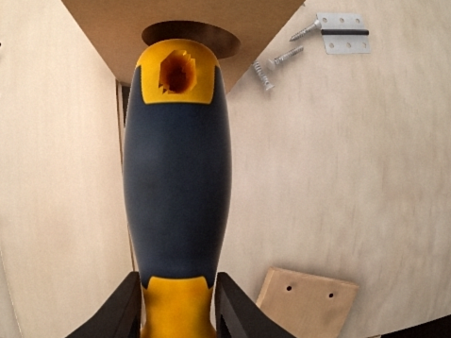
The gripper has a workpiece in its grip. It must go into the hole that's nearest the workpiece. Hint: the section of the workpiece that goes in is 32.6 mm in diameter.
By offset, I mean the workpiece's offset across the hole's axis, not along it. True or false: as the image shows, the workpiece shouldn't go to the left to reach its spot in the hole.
True

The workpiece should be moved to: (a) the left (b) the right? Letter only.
b

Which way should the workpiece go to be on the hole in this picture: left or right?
right

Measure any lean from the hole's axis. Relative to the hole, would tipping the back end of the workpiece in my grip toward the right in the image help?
No
